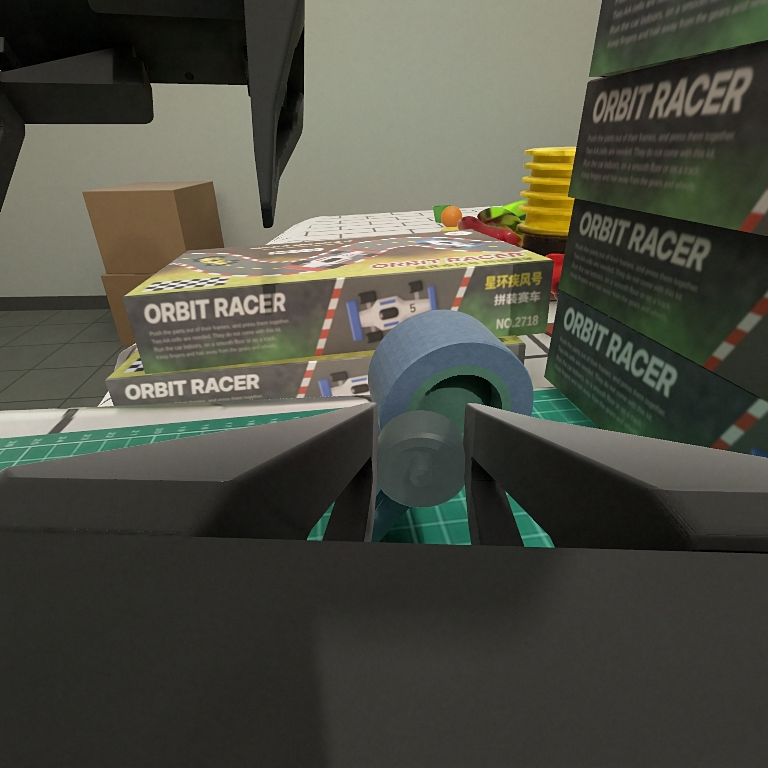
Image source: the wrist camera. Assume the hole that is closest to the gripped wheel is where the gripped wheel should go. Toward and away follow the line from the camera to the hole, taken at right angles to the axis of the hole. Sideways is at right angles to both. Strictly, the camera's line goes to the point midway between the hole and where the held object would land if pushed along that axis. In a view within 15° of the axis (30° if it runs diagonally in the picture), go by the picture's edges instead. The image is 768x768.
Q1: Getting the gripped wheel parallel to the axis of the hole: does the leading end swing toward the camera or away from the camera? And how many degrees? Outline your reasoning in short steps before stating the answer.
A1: Leading end at [420, 445]
10 mm back along its center line: [420, 471]
If it were straight, that would be at [430, 471]
The difference has a component of 3.4 px toward the camera
At about 3.43 px/mm, that's 3.4 / 3.43 = 1.0 mm
Its rear end leans asin(1.0 / 10) = 6° that way, so its leading end points away from the camera
Final answer: 6° toward
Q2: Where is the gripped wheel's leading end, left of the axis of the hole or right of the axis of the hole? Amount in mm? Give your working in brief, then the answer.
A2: Leading end at [420, 445], hole at [458, 415]
Gap along the axis ≈ 8.9 mm
Pushed straight in, it lands at [412, 426]
Its miss has a component of 46.5 px left
Scale that way ≈ 3.81 px/mm
Offset = 46.5 / 3.81 = 12.2 mm
Final answer: 12.2 mm left
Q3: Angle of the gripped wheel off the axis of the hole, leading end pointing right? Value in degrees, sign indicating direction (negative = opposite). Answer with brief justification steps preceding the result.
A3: Leading end at [420, 445]
10 mm back along its center line: [420, 471]
If it were straight, that would be at [430, 471]
The difference has a component of 8.7 px left
At about 4.41 px/mm, that's 8.7 / 4.41 = 2.0 mm
Its rear end leans asin(2.0 / 10) = 12° that way, so its leading end points right
Final answer: 12
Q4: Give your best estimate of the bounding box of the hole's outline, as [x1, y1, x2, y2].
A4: [415, 374, 501, 452]
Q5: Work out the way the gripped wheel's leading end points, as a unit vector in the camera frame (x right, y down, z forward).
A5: [0.06, -0.45, 0.89]
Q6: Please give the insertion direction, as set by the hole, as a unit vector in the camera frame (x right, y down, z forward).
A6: [-0.16, -0.46, 0.87]
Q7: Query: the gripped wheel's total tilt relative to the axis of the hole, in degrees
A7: 13
